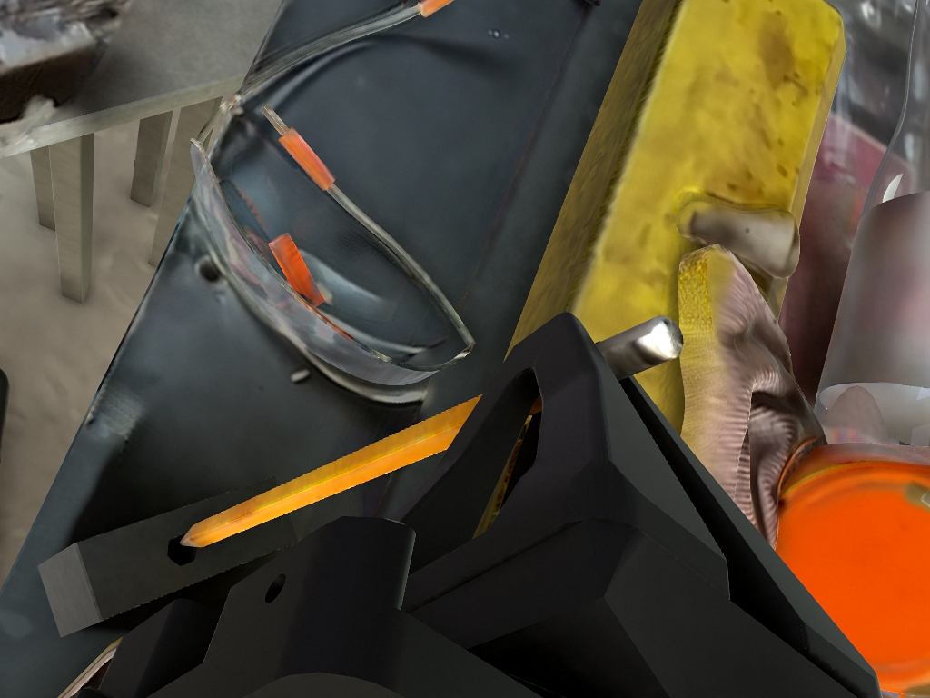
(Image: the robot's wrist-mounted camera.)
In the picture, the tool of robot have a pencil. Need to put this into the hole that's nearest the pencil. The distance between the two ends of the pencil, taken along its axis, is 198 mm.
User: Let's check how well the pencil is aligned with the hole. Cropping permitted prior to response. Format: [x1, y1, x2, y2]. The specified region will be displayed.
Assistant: [150, 500, 250, 600]
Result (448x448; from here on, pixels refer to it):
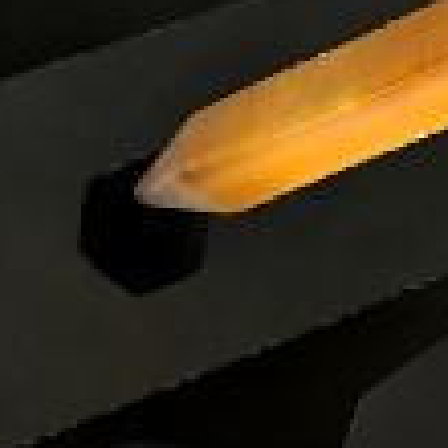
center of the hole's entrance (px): (145, 223)
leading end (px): (138, 195)
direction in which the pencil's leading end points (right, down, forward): [-0.62, 0.32, 0.71]
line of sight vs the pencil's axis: 24°
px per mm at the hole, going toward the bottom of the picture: 14.1
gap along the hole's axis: 1.8 mm
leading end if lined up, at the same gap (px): (155, 218)
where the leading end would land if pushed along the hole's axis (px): (128, 200)
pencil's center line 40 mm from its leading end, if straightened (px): (388, 73)
